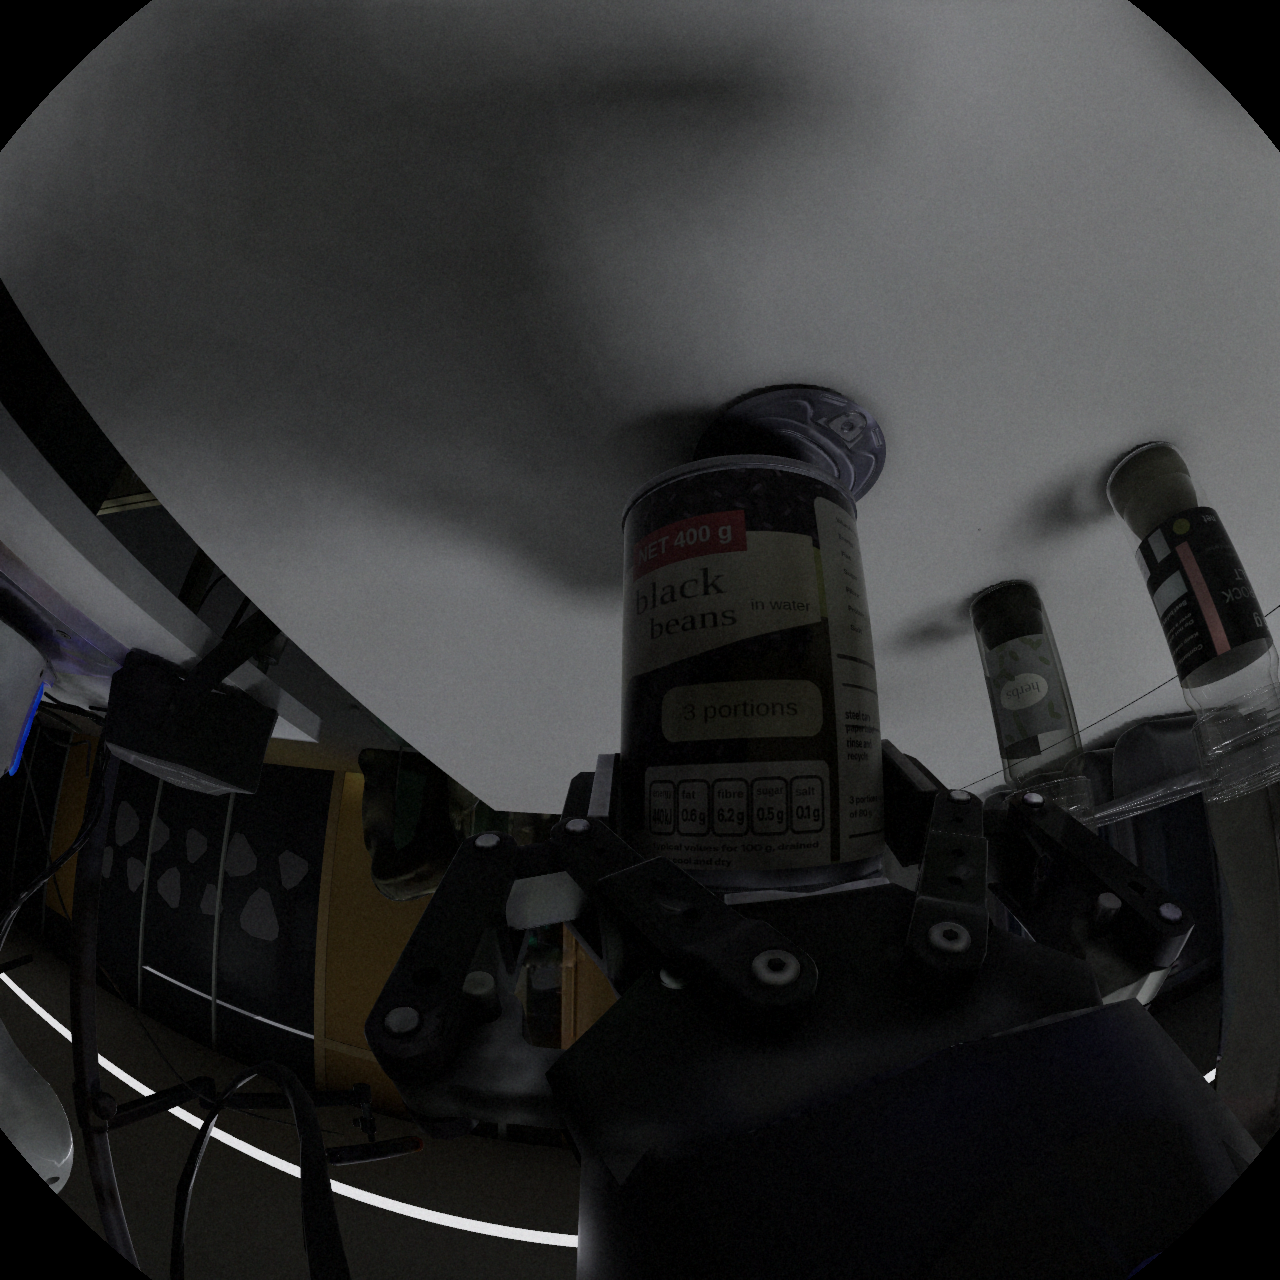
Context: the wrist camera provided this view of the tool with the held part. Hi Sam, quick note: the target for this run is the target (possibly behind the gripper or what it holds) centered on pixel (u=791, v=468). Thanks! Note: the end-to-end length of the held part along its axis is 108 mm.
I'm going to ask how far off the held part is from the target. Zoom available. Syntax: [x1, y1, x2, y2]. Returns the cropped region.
[480, 170, 1260, 950]
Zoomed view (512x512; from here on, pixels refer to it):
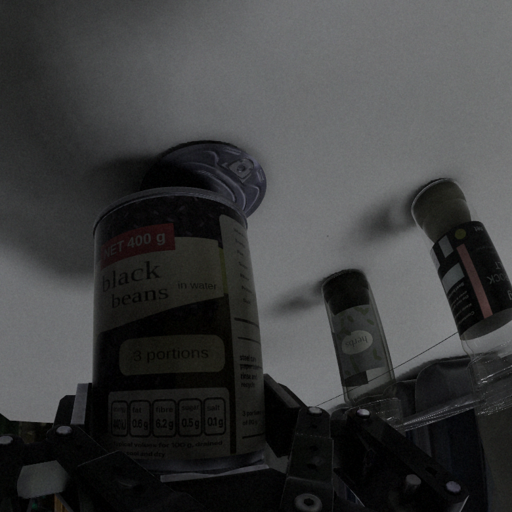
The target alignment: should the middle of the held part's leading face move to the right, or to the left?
right
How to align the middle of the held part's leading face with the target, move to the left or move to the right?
right
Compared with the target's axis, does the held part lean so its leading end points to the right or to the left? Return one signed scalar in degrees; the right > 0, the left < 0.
2
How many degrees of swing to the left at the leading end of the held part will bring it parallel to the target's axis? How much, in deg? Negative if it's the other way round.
2
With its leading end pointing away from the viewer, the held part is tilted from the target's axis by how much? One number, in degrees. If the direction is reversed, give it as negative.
-10
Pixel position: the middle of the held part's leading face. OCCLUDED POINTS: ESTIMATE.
x=170, y=230
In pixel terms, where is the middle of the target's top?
x=204, y=195
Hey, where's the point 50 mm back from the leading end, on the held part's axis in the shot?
x=176, y=332
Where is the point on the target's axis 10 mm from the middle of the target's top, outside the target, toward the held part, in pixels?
x=207, y=209
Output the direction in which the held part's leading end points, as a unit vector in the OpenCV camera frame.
[0.01, -0.96, 0.29]
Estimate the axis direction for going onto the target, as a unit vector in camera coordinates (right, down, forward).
[0.01, -0.89, 0.45]
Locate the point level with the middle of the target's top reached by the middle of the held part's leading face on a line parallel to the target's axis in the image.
x=166, y=199
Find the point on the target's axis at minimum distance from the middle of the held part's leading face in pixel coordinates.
x=210, y=226
